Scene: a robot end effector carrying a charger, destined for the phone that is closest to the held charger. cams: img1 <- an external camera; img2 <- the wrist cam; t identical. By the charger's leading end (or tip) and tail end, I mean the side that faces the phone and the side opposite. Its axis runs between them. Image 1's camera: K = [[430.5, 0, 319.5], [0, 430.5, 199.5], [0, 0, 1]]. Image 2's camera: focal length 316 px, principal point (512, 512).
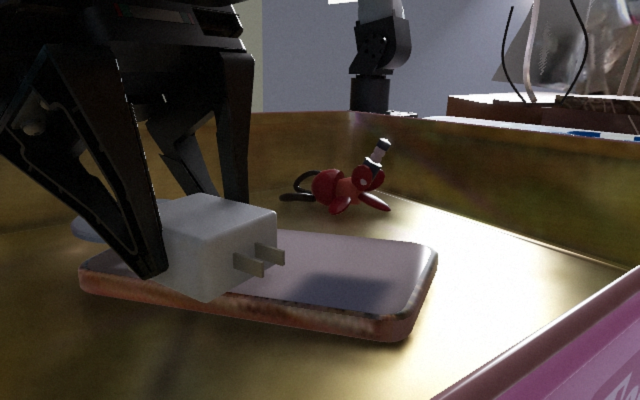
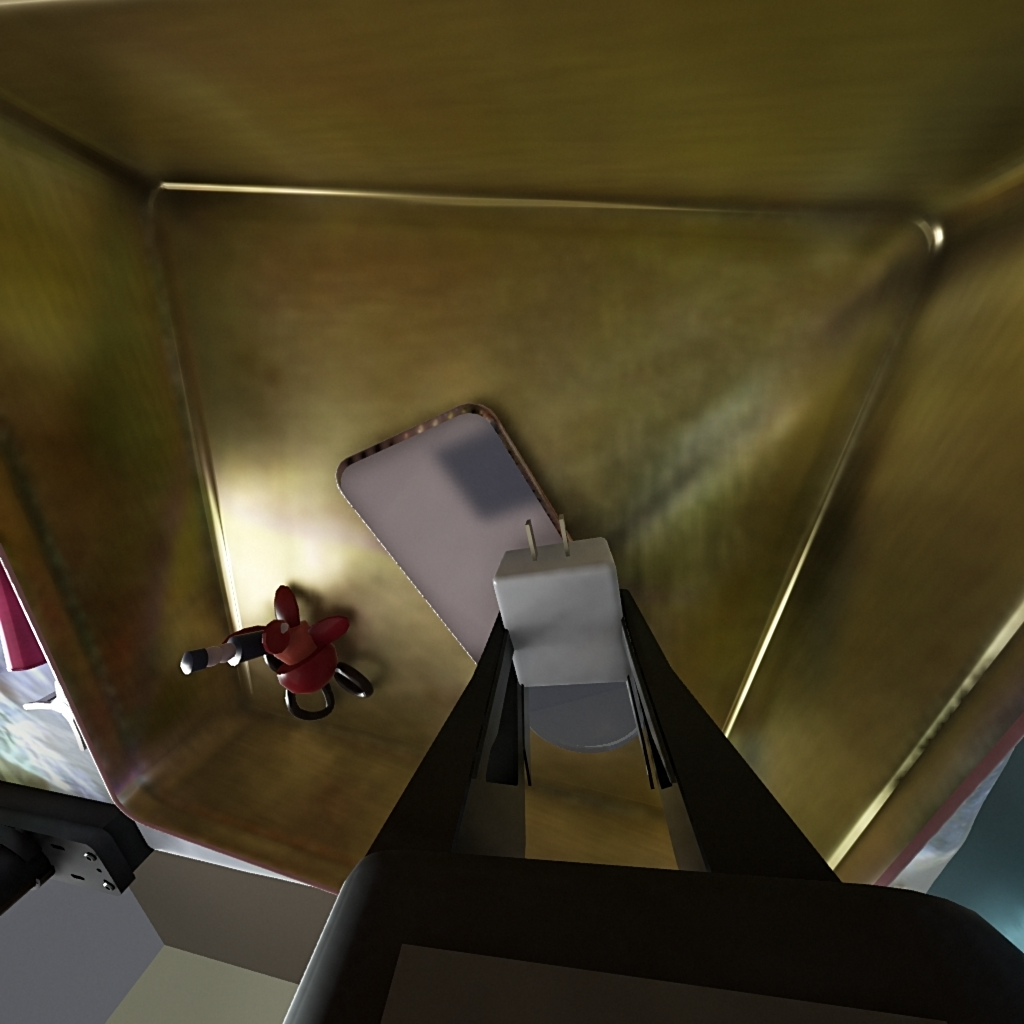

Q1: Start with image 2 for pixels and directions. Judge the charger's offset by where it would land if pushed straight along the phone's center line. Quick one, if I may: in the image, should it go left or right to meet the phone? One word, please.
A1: left
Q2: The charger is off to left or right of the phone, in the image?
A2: Right
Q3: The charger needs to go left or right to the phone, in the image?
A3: Left
